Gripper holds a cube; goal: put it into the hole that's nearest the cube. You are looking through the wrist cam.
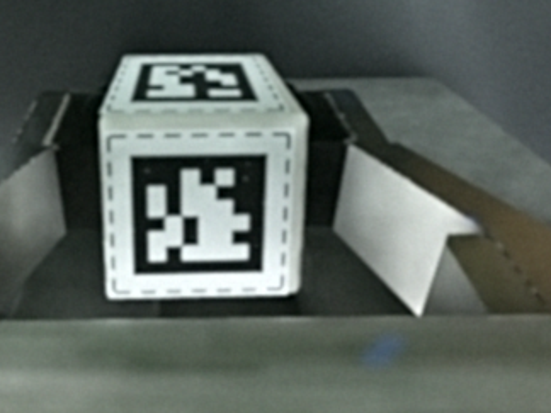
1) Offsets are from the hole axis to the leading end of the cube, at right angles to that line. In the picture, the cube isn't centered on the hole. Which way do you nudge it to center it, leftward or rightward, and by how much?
Rightward, 7 mm

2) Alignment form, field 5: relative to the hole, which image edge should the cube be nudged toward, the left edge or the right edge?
Right edge

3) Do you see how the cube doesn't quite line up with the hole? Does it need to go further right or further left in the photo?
It needs to go further right.

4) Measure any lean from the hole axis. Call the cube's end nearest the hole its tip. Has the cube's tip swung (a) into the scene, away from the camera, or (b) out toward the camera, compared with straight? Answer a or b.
b

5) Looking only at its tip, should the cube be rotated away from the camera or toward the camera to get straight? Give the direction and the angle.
Away from the camera, 6°

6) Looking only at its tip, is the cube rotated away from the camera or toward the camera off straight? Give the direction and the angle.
Toward the camera, 6°
